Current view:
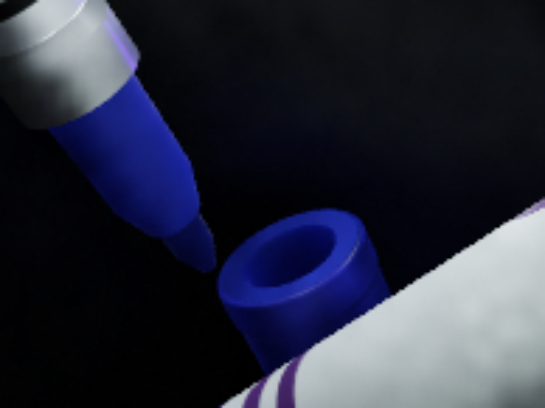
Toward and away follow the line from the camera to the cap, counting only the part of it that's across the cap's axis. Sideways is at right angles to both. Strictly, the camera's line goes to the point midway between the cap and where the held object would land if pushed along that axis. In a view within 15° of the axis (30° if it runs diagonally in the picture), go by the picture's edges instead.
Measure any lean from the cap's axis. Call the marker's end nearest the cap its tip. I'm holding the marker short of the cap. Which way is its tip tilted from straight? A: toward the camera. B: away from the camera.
B
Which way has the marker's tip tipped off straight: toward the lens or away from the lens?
Away from the lens, by 6°.
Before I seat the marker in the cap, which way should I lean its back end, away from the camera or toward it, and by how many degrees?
Away from the camera, by 6 degrees.
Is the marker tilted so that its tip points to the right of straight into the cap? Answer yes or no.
yes
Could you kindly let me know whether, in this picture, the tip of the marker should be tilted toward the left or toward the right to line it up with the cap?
The tip should be tilted toward the left.
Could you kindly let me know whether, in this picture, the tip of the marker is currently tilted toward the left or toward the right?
The tip is tilted toward the right.
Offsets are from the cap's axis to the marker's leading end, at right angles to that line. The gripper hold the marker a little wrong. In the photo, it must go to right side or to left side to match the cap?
Right side
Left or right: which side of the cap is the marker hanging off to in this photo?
left
